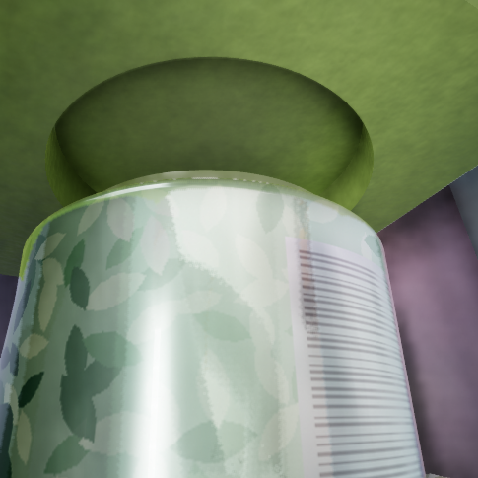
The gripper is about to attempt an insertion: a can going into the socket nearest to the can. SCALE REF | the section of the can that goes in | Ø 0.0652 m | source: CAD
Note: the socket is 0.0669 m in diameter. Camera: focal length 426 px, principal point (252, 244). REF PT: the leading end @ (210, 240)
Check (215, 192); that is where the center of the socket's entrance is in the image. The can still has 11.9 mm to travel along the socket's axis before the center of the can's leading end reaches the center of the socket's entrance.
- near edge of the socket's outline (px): (213, 56)
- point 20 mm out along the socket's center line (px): (218, 276)
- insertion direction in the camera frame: [-0.07, -0.87, 0.48]
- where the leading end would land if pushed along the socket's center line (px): (209, 192)
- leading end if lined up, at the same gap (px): (217, 240)
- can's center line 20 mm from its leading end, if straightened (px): (213, 336)
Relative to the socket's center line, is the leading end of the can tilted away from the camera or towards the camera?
towards
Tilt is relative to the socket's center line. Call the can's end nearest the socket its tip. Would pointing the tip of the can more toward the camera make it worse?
Yes
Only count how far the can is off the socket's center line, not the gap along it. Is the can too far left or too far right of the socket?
left
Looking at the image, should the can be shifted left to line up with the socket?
No
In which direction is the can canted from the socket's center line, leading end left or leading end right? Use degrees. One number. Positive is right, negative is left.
+1
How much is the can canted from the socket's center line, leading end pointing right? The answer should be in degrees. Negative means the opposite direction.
+1
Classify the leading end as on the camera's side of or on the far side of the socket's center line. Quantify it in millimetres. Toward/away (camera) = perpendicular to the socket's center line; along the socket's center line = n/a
0.1 mm to the camera's side
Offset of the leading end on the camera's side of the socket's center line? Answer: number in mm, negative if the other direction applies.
+0.1
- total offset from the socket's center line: 1.2 mm
